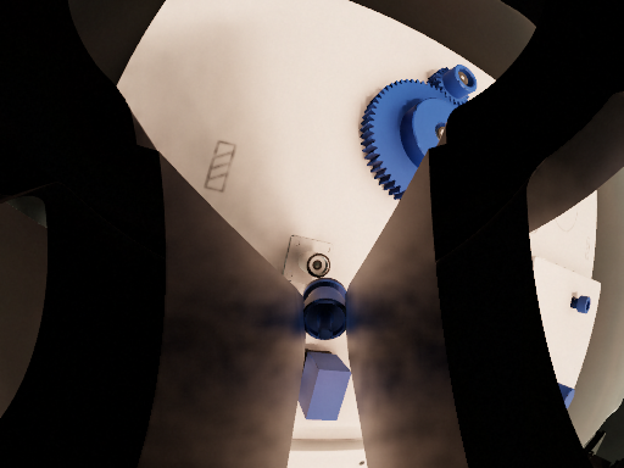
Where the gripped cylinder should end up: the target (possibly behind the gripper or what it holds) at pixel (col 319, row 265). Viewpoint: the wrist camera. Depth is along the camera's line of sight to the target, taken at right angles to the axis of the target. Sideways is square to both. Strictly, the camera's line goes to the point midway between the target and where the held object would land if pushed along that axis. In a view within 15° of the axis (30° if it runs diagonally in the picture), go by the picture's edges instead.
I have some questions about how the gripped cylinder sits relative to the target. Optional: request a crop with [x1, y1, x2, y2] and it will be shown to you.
[260, 230, 400, 370]
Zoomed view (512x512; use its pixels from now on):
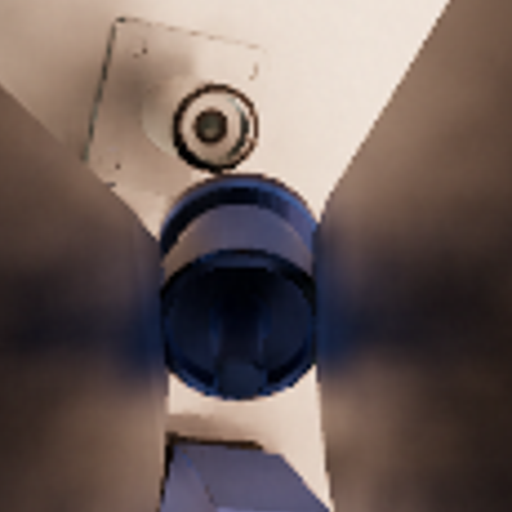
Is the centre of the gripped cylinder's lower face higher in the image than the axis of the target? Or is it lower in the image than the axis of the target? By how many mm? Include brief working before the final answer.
Leading end at x=239, y=246, target at x=217, y=129
Gap along the axis ≈ 5.2 mm
Pushed straight on, it lands at x=223, y=234
Its miss has a component of 89.1 px toward the bottom of the picture
Scale that way ≈ 10.76 px/mm
Offset = 89.1 / 10.76 = 8.3 mm
Answer: Lower, 8.3 mm
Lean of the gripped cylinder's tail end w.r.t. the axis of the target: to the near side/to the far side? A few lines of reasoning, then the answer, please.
Leading end at x=239, y=246
20 mm back along its center line: x=240, y=362
If it were straight, that would be at x=319, y=303
The difference has a component of 31.7 px to the near side
At about 12.78 px/mm, that's 31.7 / 12.78 = 2.5 mm
Its tail end leans asin(2.5 / 20) = 7° that way, so its leading end points to the far side
Answer: Near side
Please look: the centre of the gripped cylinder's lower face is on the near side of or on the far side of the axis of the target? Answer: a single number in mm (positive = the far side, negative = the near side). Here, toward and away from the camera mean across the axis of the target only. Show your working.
Leading end at x=239, y=246, target at x=217, y=129
Gap along the axis ≈ 5.2 mm
Pushed straight on, it lands at x=223, y=234
Its miss has a component of 57.3 px to the far side
Scale that way ≈ 10.26 px/mm
Offset = 57.3 / 10.26 = 5.6 mm
Answer: +5.6
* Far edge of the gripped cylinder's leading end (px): x=306, y=286
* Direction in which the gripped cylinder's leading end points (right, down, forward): [0.04, -0.21, 0.98]
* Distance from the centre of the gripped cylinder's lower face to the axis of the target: 10.0 mm
